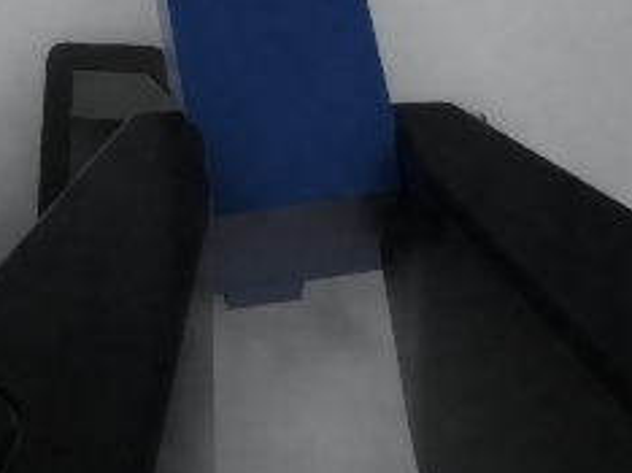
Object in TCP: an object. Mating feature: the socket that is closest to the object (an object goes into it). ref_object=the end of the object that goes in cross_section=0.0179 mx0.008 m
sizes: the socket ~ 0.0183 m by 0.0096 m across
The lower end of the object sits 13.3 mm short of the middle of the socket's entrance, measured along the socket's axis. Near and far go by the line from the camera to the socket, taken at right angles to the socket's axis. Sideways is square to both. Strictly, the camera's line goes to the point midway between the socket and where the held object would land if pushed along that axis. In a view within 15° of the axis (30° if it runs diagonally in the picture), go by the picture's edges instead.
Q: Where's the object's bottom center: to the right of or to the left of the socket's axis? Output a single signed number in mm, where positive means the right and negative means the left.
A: 9

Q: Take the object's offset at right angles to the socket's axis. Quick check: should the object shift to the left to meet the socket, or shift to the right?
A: It should shift to the left.

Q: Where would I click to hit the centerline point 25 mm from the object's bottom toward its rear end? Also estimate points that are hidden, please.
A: [273, 48]

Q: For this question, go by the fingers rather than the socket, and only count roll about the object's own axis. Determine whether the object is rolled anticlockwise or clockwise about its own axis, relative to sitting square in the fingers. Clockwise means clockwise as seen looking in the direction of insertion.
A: anticlockwise

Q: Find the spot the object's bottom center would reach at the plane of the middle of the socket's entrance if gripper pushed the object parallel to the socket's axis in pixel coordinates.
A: [234, 235]

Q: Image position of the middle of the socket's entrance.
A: [129, 177]

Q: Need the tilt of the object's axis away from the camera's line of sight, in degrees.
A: 19°

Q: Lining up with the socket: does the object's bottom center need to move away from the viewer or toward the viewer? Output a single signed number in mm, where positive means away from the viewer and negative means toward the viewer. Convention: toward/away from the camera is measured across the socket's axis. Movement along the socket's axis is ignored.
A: 1

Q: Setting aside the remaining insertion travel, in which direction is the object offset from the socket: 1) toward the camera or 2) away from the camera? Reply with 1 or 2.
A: 1

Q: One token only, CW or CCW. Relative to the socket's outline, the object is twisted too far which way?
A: CCW

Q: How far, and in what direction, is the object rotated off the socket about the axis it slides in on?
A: 8 degrees counterclockwise

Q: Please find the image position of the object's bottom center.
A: [260, 182]
